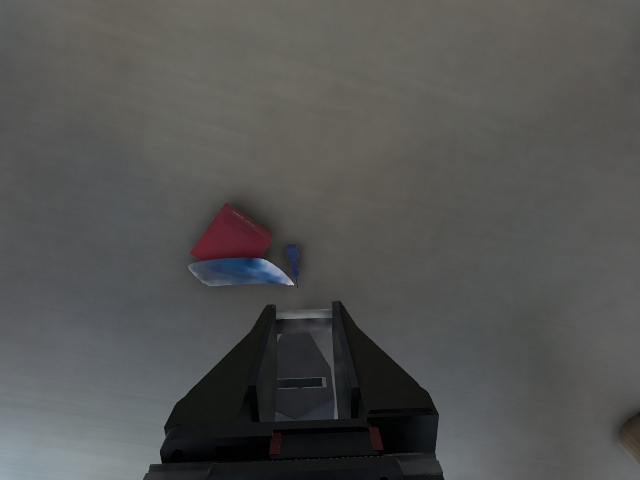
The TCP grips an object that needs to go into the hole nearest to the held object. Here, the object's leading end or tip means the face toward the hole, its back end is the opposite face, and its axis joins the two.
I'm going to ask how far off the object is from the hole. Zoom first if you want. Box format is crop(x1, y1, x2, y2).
crop(190, 260, 350, 420)
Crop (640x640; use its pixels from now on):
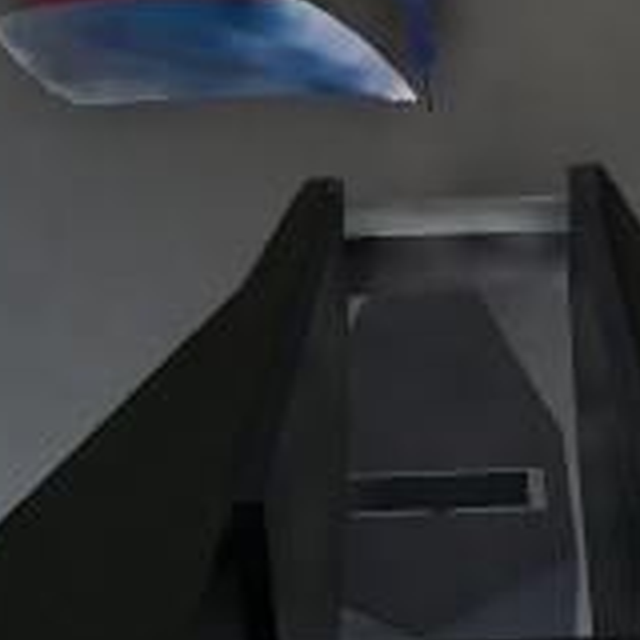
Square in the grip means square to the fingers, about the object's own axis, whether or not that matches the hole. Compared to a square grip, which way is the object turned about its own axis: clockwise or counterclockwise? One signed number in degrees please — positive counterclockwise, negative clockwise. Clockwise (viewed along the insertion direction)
0
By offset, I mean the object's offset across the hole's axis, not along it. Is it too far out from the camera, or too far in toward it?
Too far in toward the camera, 4.8 mm.
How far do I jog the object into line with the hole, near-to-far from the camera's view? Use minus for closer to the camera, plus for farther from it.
+4.8 mm
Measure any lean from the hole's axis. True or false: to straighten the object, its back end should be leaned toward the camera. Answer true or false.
false
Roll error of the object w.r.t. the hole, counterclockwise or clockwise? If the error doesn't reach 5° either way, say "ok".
ok
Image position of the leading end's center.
[463, 275]
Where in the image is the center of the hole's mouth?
[422, 492]
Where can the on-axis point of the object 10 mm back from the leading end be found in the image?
[462, 222]
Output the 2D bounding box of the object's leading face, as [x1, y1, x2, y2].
[348, 254, 578, 296]
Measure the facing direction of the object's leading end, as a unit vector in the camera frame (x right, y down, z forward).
[-0.01, 0.82, 0.57]
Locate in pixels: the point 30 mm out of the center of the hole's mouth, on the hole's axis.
[419, 322]
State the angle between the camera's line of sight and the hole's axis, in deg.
47
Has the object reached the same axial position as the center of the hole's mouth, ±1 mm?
no
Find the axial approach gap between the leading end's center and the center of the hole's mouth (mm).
41.0
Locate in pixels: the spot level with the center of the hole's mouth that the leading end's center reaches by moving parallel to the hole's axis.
[464, 516]
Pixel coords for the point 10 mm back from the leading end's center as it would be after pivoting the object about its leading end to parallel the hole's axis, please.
[463, 210]
